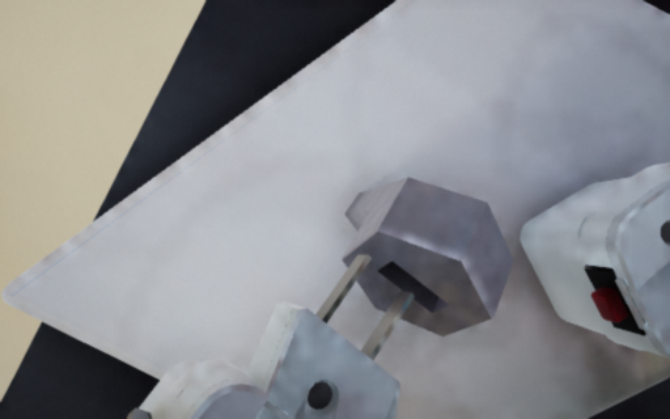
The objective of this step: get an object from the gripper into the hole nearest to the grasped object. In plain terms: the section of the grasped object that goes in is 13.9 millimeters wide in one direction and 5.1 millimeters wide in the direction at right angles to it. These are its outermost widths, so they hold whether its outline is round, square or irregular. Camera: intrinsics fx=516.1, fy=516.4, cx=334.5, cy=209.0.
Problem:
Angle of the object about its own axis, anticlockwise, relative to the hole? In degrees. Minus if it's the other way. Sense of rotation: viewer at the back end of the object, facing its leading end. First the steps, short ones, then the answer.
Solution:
Across its leading end, its midline runs from (362, 254) to (409, 294)
Matched to the hole, that would run from (360, 254) to (412, 294)
So it's rolled about 10° clockwise
So: -10
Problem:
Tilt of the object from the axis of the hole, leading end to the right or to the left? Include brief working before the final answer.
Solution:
Leading end at (386, 274)
30 mm back along its center line: (301, 401)
If it were straight, that would be at (317, 403)
The difference has a component of 17.6 px to the left
At about 5.52 px/mm, that's 17.6 / 5.52 = 3.2 mm
Its back end leans asin(3.2 / 30) = 6° that way, so its leading end points to the right
So: Right
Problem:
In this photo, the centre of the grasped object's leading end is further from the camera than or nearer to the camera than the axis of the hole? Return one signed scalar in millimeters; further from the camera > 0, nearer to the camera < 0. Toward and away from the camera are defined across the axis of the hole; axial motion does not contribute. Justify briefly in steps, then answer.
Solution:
Leading end at (386, 274), hole at (412, 287)
Gap along the axis ≈ 1.5 mm
Pushed straight in, it lands at (389, 269)
Its miss has a component of 5.4 px nearer to the camera
Scale that way ≈ 2.54 px/mm
Offset = 5.4 / 2.54 = 2.1 mm
So: -2.1
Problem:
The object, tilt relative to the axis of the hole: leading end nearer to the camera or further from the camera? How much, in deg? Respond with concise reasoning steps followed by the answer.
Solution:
If it were straight, the object would be seen about 58° from end-on
It's seen about 75° from end-on
Its back end leans 75 - 58 = 17° further from the camera, so its leading end points nearer to the camera
So: Nearer, 17°
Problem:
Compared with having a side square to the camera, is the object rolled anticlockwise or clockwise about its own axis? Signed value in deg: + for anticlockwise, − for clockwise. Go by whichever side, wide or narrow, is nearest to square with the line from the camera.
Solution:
-24
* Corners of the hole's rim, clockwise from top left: (377, 271), (392, 260), (450, 305), (432, 313)
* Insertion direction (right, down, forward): [0.46, -0.68, 0.57]
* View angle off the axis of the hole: 58°
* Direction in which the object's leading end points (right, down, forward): [0.57, -0.76, 0.30]
